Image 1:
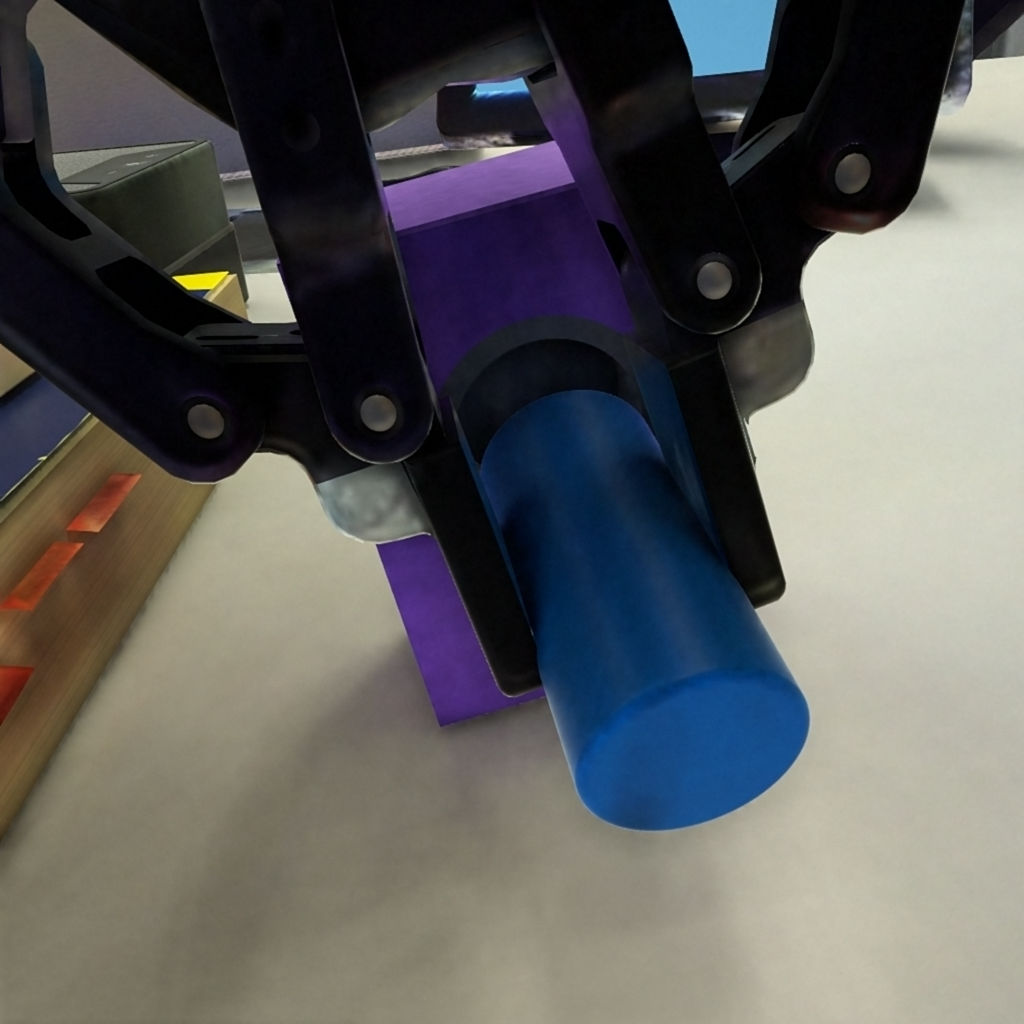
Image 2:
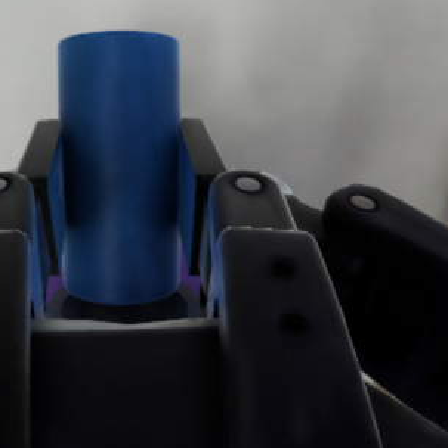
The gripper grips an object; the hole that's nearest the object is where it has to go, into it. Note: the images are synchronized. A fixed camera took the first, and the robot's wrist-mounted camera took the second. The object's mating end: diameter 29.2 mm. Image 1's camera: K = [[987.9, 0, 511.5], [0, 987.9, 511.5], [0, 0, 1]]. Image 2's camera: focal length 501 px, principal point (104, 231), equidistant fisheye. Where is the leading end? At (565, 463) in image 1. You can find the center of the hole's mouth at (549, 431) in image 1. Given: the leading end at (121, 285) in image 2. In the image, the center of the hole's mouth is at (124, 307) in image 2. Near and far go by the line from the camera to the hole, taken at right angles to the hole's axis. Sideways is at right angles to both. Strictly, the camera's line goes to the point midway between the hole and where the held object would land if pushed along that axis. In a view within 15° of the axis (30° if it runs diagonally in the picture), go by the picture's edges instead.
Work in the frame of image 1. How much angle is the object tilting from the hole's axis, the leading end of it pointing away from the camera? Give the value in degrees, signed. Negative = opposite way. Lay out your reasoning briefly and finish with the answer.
If it were straight, the object would be seen about 28° from end-on
It's seen about 39° from end-on
Its rear end leans 39 - 28 = 11° further from the camera, so its leading end points nearer to the camera
So: -11
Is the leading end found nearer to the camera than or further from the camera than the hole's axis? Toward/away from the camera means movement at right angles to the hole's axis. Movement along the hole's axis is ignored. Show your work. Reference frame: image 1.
Image 1: leading end at (565, 463), hole at (549, 431)
Image 2: leading end at (121, 285), hole at (124, 307)
Let g be the gap along the axis, d the offset away from image 1's camera, and s the offset to the right in image 1
s ≈ 0.0 mm
In image 1 it looks 6.0 mm out along the axis: 0.44 g + 0.9 d = 6.0
In image 2 it looks 5.6 mm out along the axis: 0.85 g + 0.53 d - 0.07 s = 5.6
Solving: g = 3.5 mm, d = 5.0 mm
So: further
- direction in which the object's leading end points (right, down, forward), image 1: [-0.21, -0.61, 0.76]
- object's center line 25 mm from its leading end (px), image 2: (120, 186)
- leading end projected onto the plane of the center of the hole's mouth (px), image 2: (121, 297)
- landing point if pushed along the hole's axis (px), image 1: (561, 454)
